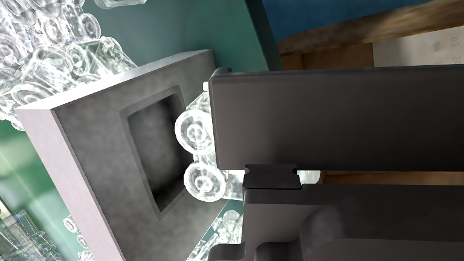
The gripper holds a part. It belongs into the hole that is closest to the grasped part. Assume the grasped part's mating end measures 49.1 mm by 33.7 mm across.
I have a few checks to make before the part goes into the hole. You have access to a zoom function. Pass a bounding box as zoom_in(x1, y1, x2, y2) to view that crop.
zoom_in(30, 21, 270, 261)
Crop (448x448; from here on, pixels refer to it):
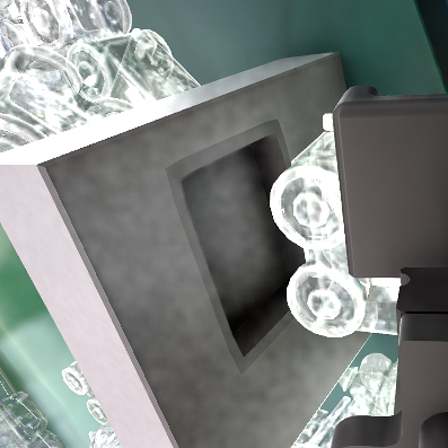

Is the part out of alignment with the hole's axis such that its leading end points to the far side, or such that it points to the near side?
near side

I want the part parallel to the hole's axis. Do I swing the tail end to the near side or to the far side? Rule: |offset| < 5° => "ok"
near side

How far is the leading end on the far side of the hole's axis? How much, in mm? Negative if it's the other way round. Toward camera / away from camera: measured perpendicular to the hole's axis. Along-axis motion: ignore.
6.0

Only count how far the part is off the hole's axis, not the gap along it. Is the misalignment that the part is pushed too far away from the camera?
Yes

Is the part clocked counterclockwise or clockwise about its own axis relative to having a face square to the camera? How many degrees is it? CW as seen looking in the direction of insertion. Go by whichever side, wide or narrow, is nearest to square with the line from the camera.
counterclockwise, 29.0°

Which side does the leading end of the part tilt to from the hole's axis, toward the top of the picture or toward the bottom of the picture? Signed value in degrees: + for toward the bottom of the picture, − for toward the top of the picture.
3.3

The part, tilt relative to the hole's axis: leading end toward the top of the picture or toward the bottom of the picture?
down
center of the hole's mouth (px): [259, 240]
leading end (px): [300, 227]
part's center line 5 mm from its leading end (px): [317, 227]
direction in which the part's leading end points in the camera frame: [-0.98, -0.02, 0.21]
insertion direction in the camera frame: [-0.88, -0.05, 0.47]
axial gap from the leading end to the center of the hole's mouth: 8.9 mm
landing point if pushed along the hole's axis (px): [275, 224]
